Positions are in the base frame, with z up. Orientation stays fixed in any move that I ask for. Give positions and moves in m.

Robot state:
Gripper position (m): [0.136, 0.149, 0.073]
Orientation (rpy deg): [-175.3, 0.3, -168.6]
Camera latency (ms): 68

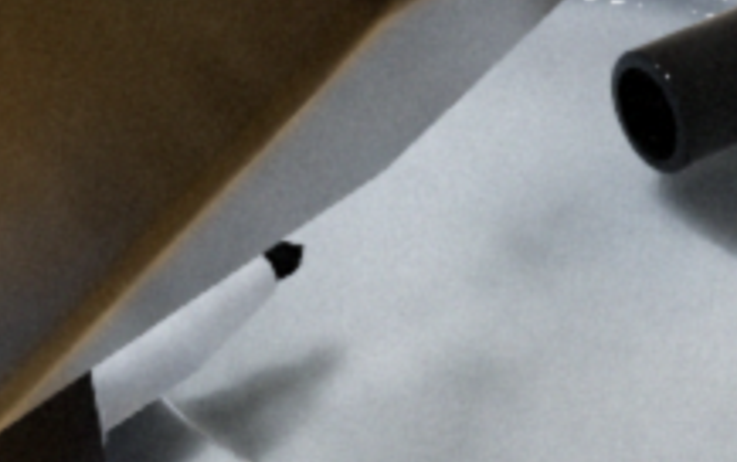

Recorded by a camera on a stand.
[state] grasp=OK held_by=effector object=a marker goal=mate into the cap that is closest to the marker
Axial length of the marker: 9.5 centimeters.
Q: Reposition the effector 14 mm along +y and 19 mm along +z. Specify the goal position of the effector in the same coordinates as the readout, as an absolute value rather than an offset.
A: [0.136, 0.163, 0.092]
